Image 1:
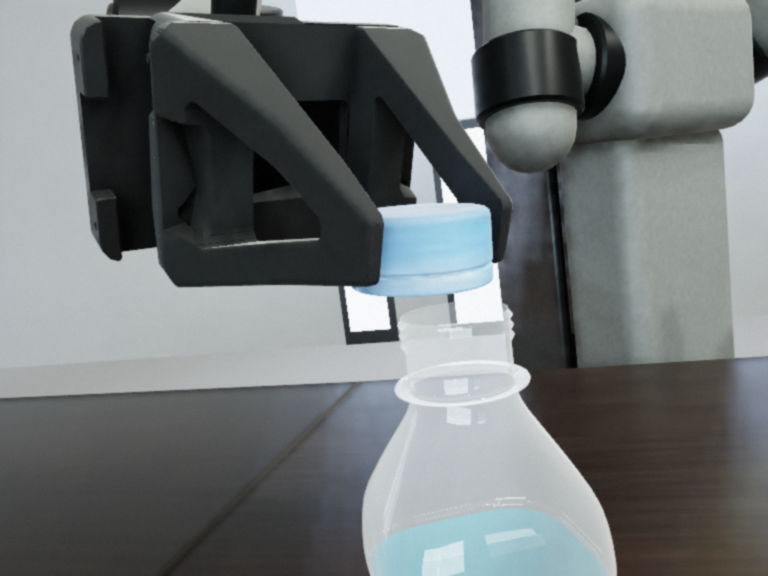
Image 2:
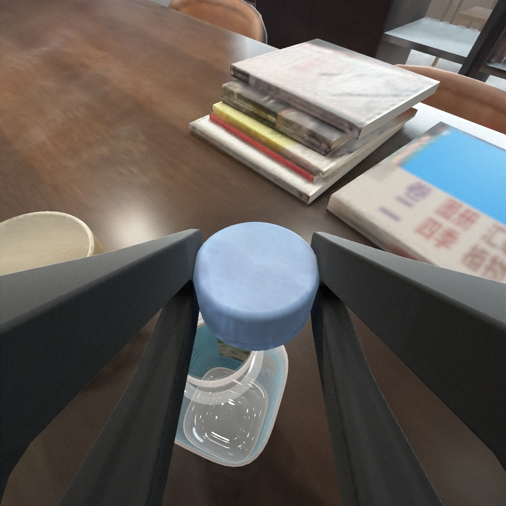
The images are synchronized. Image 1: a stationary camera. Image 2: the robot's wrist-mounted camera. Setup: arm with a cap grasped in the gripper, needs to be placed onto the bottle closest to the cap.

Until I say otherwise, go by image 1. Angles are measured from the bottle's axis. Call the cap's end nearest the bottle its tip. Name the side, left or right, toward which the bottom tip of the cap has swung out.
left

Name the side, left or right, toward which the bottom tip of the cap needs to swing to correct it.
right

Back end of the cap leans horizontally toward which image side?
Right

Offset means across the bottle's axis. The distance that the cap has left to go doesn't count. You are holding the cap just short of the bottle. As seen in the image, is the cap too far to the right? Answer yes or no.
No

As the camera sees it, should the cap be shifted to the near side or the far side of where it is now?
the far side

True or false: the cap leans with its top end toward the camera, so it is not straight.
True

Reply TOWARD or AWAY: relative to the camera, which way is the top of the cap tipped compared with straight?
TOWARD

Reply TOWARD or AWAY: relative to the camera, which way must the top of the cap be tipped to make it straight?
AWAY
